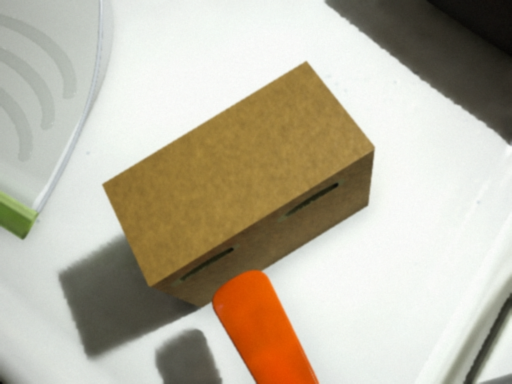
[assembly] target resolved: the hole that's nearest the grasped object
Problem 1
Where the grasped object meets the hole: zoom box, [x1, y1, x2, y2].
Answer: [120, 134, 370, 384]
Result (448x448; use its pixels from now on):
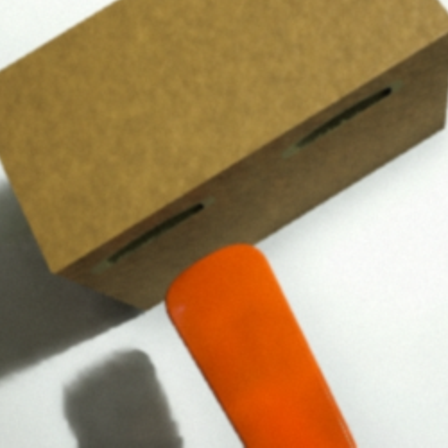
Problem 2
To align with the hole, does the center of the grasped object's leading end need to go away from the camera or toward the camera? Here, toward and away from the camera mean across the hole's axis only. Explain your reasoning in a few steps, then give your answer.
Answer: Leading end at (202, 258), hole at (152, 234)
Gap along the axis ≈ 8.7 mm
Pushed straight in, it lands at (182, 222)
Its miss has a component of 4.9 px away from the camera
Scale that way ≈ 1.55 px/mm
Offset = 4.9 / 1.55 = 3.2 mm
Answer: toward
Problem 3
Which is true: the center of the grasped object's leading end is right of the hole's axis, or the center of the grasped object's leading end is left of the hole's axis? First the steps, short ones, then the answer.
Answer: Leading end at (202, 258), hole at (152, 234)
Gap along the axis ≈ 8.7 mm
Pushed straight in, it lands at (182, 222)
Its miss has a component of 32.3 px right
Scale that way ≈ 4.93 px/mm
Offset = 32.3 / 4.93 = 6.6 mm
Answer: right
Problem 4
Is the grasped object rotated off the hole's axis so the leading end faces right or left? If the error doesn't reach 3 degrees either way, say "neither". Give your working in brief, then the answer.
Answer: Leading end at (202, 258)
30 mm back along its center line: (274, 395)
If it were straight, that would be at (276, 394)
The difference has a component of 2.7 px left
At about 5.34 px/mm, that's 2.7 / 5.34 = 0.5 mm
Its back end leans asin(0.5 / 30) = 1° that way, so its leading end points right
Answer: neither
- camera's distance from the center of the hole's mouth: 17.1 cm
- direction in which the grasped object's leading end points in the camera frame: [-0.47, -0.79, 0.39]
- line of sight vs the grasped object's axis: 75 degrees
